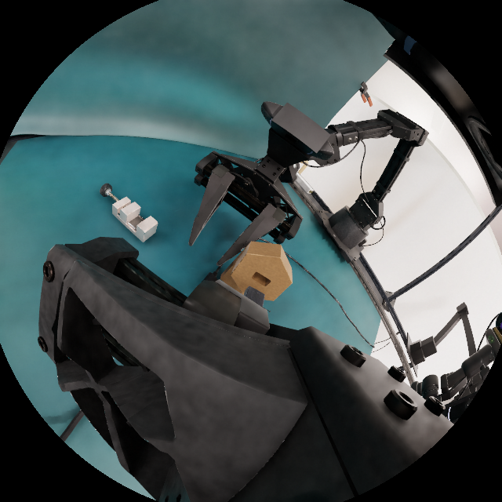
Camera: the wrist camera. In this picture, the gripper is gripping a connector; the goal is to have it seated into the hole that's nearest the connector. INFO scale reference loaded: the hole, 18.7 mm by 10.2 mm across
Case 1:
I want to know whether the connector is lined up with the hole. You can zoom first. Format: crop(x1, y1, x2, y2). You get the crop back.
crop(220, 250, 320, 350)
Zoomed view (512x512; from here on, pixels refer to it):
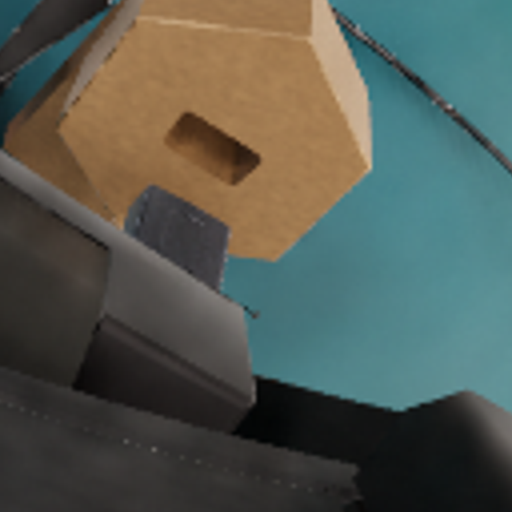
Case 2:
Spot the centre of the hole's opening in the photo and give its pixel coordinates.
(211,150)
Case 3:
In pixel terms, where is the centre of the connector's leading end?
(180,216)
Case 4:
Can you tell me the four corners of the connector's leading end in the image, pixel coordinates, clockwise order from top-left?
(152,178), (234,225), (207,251), (126,206)
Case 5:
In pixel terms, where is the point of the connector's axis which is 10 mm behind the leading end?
(169,258)
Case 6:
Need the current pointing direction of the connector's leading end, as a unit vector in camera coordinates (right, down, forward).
[0.20, -0.54, 0.81]
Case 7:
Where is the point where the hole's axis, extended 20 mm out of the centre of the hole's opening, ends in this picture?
(199,215)
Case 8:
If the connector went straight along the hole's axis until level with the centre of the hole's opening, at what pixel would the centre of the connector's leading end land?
(195,146)
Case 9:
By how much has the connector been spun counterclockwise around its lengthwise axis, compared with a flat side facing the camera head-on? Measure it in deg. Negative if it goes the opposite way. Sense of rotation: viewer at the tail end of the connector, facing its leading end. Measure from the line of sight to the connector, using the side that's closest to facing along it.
-21.0
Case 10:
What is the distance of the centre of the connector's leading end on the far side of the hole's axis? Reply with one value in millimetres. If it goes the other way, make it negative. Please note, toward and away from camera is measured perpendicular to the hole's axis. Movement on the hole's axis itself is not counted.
-0.2
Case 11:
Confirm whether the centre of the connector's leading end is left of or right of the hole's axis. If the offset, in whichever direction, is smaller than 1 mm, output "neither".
Left
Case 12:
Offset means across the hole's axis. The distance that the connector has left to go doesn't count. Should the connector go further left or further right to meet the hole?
right
